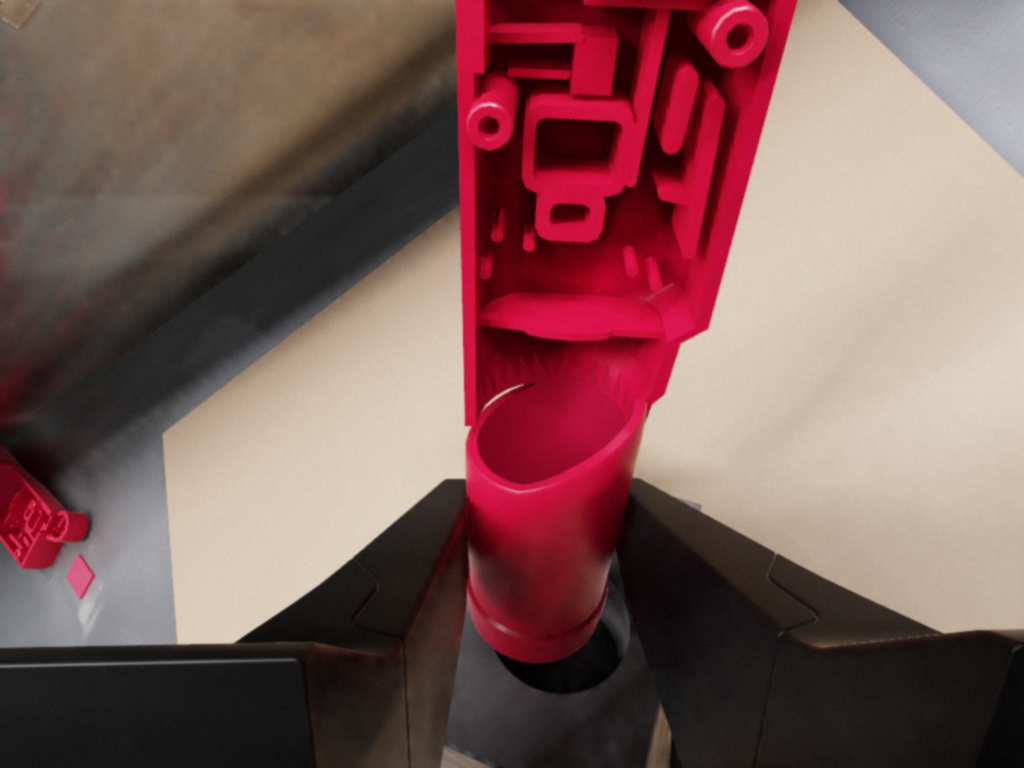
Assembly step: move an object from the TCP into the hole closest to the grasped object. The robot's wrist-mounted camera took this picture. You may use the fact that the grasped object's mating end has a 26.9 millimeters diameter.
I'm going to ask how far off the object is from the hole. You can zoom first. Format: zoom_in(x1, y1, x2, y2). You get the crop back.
zoom_in(350, 138, 980, 768)
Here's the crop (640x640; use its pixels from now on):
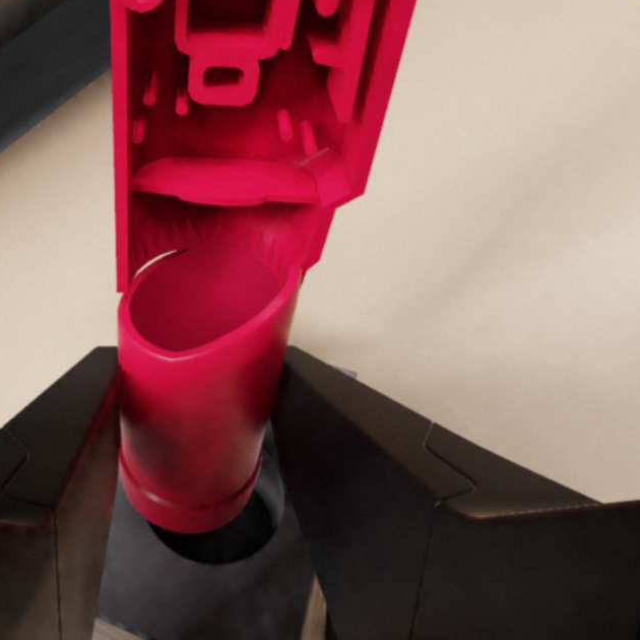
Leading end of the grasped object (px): (187, 469)
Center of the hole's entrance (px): (212, 489)
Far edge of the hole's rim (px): (215, 425)
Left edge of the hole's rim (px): (141, 482)
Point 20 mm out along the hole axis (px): (217, 438)
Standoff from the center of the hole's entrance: 5.1 mm
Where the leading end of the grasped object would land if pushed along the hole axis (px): (186, 481)

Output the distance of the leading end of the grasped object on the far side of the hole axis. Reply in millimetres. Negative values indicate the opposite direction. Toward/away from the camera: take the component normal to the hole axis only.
1.1

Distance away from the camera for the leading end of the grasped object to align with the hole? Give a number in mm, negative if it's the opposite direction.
-1.1

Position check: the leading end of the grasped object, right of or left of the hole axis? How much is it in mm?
Left, 5.2 mm

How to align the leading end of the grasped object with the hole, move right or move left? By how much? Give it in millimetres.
Right, 5.2 mm

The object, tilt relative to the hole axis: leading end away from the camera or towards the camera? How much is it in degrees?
Towards, 4 degrees

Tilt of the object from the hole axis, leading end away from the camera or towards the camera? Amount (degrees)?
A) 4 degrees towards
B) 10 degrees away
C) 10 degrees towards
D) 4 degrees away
A

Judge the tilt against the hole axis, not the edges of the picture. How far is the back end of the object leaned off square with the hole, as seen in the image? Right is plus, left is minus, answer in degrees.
2°

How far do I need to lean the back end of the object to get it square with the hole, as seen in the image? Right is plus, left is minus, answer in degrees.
-2°
